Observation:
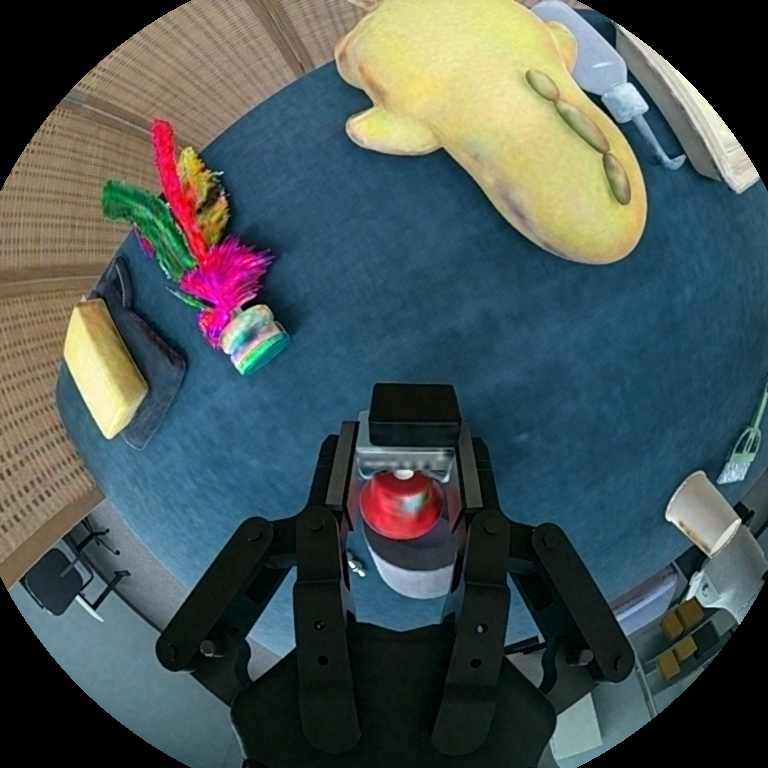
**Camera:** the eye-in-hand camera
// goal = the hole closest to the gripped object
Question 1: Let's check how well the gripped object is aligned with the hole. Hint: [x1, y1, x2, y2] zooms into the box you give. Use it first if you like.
[220, 300, 510, 590]
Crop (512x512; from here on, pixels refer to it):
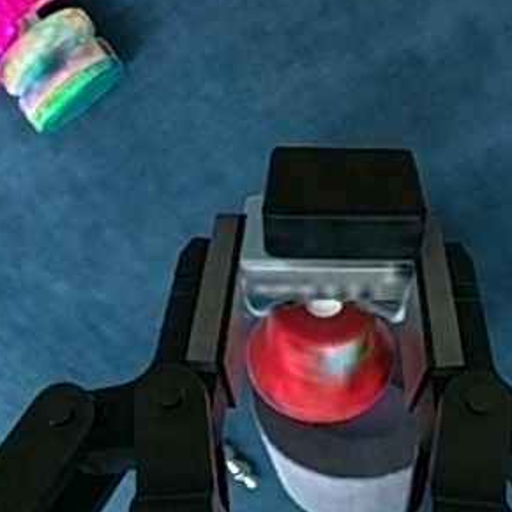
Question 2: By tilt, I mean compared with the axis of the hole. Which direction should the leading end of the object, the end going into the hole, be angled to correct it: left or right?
right
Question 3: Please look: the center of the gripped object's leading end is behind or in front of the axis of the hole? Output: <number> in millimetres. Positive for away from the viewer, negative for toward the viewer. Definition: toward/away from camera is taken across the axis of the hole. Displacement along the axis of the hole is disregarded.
-4
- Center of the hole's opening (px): (358, 381)
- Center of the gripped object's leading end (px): (320, 362)
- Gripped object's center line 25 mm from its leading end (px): (323, 306)
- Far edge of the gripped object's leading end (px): (315, 308)
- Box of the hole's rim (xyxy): [293, 329, 424, 439]
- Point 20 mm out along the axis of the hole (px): (356, 345)
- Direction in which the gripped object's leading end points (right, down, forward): [0.01, 0.83, 0.55]
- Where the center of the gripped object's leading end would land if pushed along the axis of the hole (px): (326, 396)
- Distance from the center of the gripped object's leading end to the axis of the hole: 11 mm
